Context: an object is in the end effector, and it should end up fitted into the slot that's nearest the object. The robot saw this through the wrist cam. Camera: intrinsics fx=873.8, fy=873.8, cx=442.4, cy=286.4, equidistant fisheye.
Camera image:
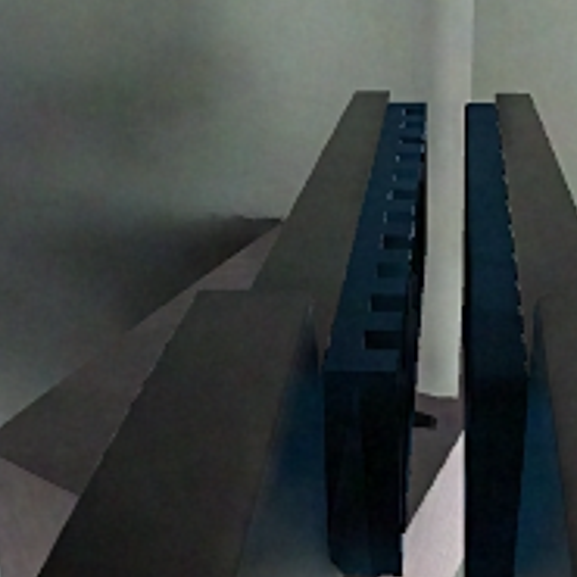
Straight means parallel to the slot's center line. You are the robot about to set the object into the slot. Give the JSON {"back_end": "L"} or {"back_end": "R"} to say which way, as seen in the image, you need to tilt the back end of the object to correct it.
{"back_end": "R"}
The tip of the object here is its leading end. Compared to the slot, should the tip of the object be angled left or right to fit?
Left.
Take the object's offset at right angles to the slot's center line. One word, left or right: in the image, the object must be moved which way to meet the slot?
left
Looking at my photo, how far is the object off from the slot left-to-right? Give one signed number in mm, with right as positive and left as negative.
+3.7 mm
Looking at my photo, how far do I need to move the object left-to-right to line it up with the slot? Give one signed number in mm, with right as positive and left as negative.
-3.7 mm
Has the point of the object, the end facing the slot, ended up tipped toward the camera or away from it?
Toward the camera
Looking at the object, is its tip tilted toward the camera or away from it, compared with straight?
toward
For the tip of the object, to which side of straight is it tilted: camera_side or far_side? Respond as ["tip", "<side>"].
["tip", "camera_side"]
